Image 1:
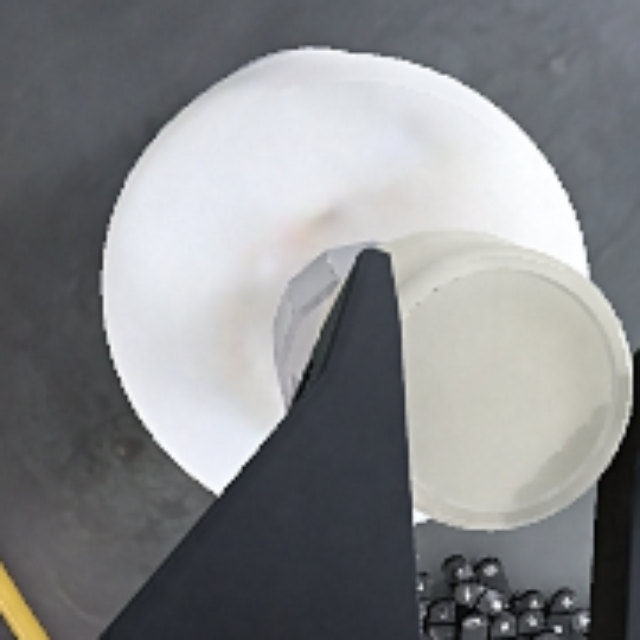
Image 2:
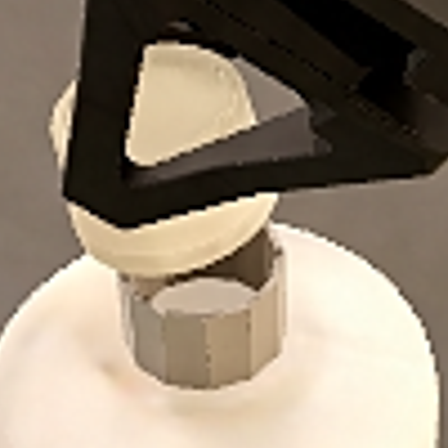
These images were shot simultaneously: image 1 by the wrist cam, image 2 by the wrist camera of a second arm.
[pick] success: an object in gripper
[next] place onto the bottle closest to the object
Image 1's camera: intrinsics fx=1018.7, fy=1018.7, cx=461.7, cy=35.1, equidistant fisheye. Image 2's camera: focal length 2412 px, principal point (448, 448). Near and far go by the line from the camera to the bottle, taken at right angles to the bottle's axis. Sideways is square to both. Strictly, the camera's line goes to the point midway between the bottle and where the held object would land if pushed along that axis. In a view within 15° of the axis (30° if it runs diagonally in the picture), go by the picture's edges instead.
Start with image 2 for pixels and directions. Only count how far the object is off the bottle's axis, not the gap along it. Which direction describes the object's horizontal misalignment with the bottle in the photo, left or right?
Left

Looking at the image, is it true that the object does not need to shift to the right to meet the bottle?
No

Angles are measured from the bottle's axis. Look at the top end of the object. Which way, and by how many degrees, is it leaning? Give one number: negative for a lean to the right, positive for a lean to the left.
+9°

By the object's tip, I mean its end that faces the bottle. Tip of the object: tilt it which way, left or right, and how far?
9° to the left

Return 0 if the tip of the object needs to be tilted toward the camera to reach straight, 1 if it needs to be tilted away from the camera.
1

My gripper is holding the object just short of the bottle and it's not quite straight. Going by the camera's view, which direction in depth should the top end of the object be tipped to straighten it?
Toward the camera

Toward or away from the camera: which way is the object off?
Away from the camera

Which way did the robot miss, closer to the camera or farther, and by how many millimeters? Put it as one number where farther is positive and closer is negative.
+8.5 mm
